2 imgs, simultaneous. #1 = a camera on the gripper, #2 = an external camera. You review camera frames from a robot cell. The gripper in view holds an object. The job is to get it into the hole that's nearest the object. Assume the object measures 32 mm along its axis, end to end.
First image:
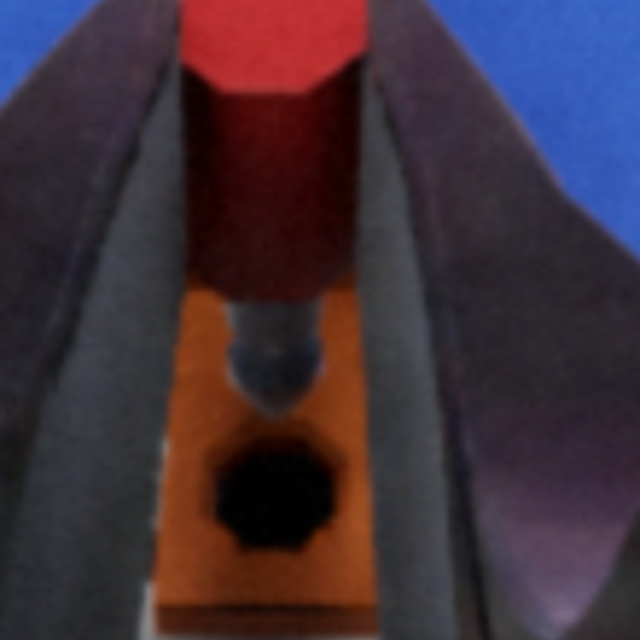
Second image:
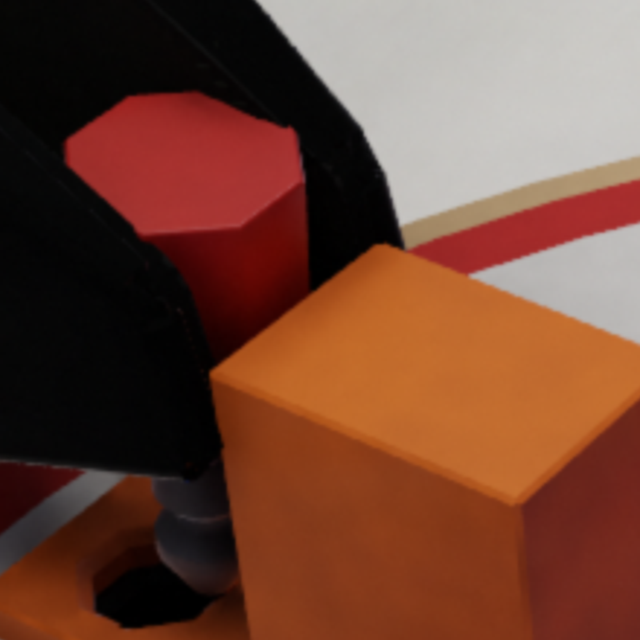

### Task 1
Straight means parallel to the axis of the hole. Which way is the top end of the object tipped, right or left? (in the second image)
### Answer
It's tipped right.
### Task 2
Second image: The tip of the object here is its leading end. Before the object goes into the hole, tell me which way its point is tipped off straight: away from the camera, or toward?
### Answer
Away
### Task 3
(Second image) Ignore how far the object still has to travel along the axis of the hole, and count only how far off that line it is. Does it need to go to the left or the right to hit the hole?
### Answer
left
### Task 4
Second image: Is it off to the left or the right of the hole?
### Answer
right
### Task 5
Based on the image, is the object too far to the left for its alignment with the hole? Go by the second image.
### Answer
No
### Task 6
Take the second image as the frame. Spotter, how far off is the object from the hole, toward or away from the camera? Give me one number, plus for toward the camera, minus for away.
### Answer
+3.4 mm
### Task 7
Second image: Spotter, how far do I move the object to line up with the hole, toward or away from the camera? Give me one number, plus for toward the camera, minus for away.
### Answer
-3.4 mm
